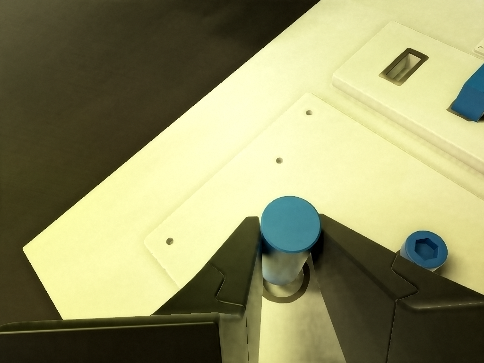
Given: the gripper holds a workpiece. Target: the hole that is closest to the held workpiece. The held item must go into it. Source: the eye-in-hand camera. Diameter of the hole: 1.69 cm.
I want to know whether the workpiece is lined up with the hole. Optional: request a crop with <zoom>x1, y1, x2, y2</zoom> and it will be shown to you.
<zoom>210, 180, 350, 320</zoom>
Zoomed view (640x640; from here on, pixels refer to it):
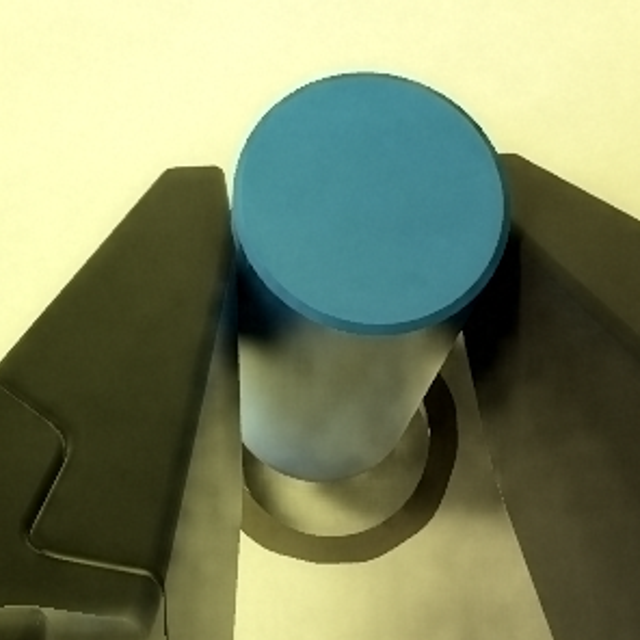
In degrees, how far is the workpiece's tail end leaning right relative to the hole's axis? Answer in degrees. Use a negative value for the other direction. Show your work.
Leading end at (317, 387)
30 mm back along its center line: (345, 288)
If it were straight, that would be at (281, 279)
The difference has a component of 62.6 px right
At about 14.59 px/mm, that's 62.6 / 14.59 = 4.3 mm
Its tail end leans asin(4.3 / 30) = 8° that way, so its leading end points left
=> 8
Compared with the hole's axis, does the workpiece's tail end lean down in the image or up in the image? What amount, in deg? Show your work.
Leading end at (317, 387)
30 mm back along its center line: (345, 288)
If it were straight, that would be at (281, 279)
The difference has a component of 11.0 px down in the image
At about 14.1 px/mm, that's 11.0 / 14.1 = 0.8 mm
Its tail end leans asin(0.8 / 30) = 2° that way, so its leading end points up in the image
=> 2° down
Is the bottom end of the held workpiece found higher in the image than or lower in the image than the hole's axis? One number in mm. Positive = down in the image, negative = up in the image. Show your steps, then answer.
Leading end at (317, 387), hole at (328, 433)
Gap along the axis ≈ 3.1 mm
Pushed straight in, it lands at (320, 395)
Its miss has a component of 37.5 px up in the image
Scale that way ≈ 11.61 px/mm
Offset = 37.5 / 11.61 = 3.2 mm
=> -3.2
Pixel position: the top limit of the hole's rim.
(323, 334)
